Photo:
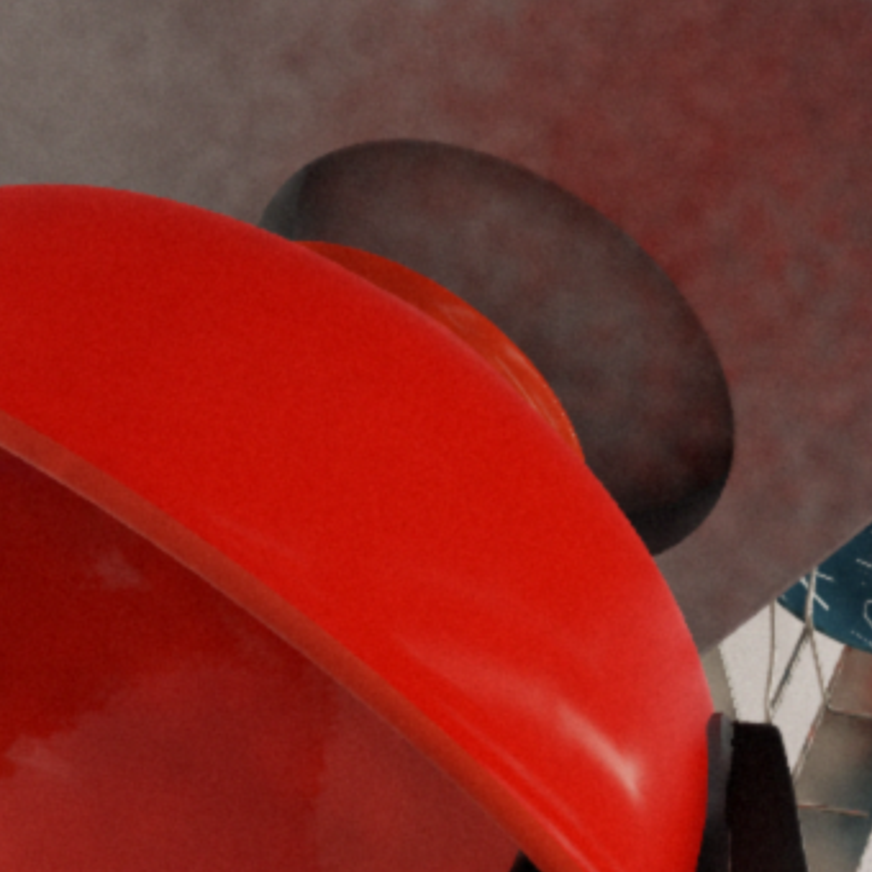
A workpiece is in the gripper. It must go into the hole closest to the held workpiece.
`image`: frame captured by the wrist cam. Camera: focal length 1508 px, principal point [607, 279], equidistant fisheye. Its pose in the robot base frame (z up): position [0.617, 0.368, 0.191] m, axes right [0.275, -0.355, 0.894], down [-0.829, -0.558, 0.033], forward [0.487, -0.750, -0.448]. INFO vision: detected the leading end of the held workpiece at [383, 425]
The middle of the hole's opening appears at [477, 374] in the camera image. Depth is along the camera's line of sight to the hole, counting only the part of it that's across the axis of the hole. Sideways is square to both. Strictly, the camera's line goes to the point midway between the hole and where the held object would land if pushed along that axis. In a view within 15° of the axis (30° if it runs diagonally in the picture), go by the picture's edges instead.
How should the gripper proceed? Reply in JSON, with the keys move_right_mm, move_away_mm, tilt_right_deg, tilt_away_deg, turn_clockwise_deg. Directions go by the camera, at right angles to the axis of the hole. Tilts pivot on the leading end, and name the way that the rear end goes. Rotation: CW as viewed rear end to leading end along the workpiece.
{"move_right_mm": 5.0, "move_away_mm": -0.3, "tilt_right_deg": 0, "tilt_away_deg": 0, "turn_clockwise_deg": 0}
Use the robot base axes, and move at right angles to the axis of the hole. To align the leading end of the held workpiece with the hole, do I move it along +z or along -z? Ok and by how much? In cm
0.38 cm +z
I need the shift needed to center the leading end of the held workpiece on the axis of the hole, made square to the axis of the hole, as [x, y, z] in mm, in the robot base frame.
[-1.2, -3.1, 3.8]
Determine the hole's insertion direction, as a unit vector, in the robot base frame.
[0.93, -0.36, 0.00]
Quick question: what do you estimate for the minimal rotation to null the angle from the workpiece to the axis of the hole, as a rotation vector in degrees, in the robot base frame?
[0, 0, 0]
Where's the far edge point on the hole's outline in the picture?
[382, 497]
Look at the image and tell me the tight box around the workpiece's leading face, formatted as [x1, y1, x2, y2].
[194, 235, 593, 587]
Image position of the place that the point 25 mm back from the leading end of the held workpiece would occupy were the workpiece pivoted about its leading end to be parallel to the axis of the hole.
[262, 584]
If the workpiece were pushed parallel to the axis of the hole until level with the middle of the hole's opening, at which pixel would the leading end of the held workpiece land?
[441, 349]
